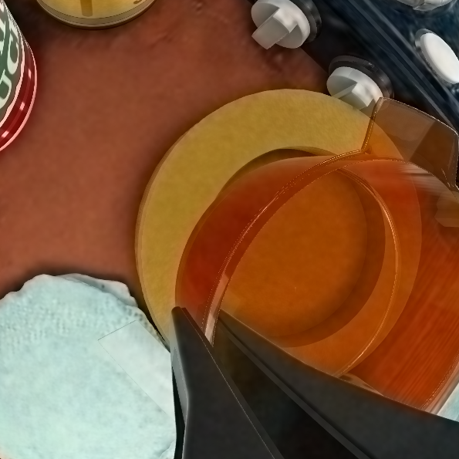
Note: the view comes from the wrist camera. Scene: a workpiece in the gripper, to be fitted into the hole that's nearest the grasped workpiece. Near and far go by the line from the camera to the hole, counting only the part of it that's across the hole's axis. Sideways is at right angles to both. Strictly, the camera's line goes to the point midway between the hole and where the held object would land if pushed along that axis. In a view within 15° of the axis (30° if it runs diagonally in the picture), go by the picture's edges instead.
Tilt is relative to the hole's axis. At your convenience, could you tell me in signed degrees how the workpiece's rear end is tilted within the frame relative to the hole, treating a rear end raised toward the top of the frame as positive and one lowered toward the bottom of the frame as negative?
-2.2°
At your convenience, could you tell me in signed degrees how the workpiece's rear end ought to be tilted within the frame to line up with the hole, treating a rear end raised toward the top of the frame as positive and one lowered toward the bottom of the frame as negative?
+2.2°
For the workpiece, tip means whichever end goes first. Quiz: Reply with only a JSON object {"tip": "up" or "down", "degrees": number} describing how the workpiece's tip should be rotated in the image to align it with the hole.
{"tip": "down", "degrees": 2.2}
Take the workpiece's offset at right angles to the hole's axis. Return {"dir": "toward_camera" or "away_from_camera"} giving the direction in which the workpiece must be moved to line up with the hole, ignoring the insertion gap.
{"dir": "away_from_camera"}
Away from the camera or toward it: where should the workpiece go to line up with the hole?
Away from it
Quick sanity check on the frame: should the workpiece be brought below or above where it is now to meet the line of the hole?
Above
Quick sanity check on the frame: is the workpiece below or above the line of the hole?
Below
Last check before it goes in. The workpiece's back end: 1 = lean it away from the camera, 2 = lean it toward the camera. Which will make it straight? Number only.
2
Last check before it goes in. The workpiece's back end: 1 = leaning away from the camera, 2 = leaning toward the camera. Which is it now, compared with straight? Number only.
1
